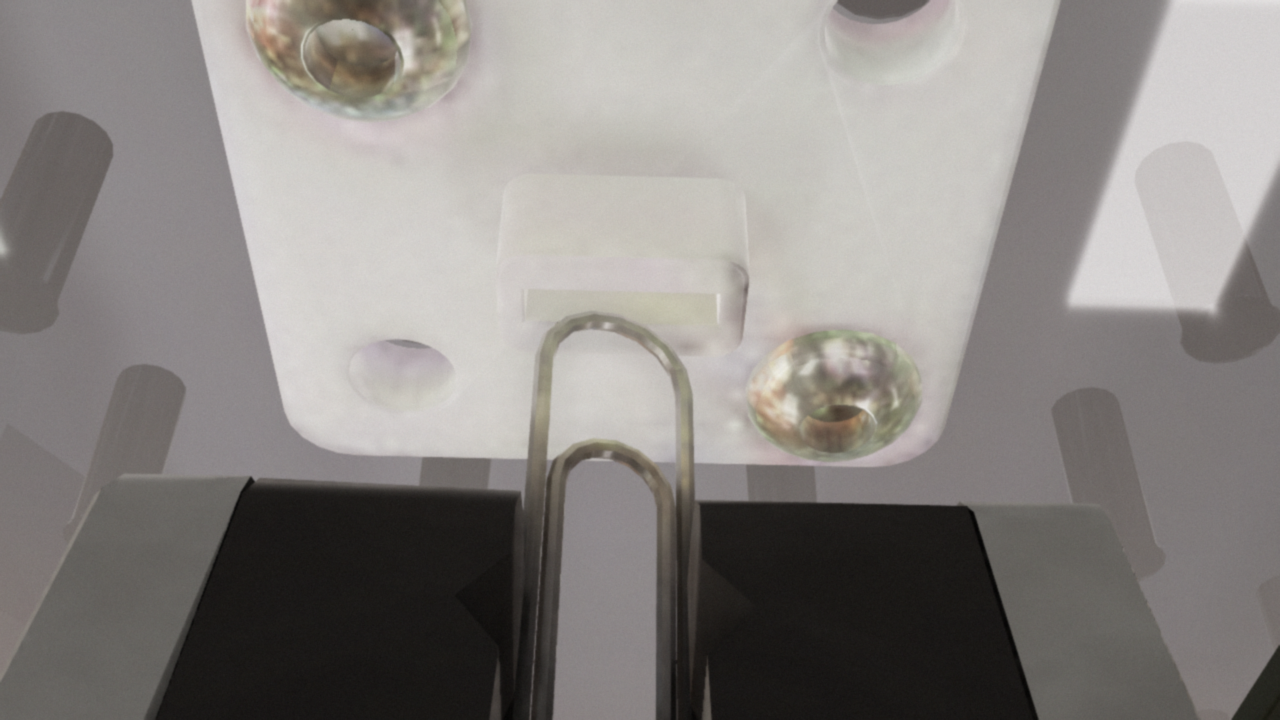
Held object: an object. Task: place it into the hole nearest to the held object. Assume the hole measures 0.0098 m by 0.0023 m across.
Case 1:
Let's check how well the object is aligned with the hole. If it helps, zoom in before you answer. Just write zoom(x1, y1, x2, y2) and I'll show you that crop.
zoom(280, 10, 990, 720)
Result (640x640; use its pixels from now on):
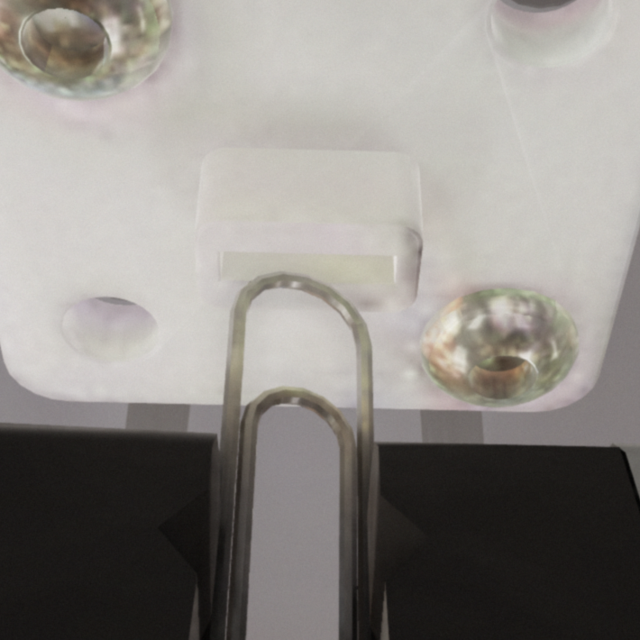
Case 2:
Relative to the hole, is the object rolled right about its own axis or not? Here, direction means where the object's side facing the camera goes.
Yes
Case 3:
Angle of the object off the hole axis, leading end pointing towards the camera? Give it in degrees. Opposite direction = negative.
0
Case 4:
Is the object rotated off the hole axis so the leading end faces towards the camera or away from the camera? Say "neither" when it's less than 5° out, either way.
neither
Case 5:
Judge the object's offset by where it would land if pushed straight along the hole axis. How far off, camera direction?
2.5 mm too close to the camera.
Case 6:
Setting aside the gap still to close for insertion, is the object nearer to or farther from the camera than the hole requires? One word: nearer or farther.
nearer
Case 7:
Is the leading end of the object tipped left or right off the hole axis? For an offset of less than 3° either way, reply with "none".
none
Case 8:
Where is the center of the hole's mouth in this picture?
(308,269)
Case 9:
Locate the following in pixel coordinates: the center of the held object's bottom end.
(303,276)
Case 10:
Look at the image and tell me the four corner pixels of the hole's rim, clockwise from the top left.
(219,253), (396,257), (394,286), (220,282)
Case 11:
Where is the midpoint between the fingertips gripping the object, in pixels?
(293,535)
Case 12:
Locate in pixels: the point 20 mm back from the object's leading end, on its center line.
(293,616)
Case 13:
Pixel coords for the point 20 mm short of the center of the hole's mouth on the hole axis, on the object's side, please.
(300,586)
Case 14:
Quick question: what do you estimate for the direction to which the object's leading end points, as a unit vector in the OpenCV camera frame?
[0.01, -0.74, 0.67]
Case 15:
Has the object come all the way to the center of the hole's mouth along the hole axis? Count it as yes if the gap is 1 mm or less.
No
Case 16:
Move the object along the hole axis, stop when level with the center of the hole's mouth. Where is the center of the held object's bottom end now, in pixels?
(304,237)
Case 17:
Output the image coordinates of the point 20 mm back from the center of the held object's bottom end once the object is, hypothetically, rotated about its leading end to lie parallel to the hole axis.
(294,615)
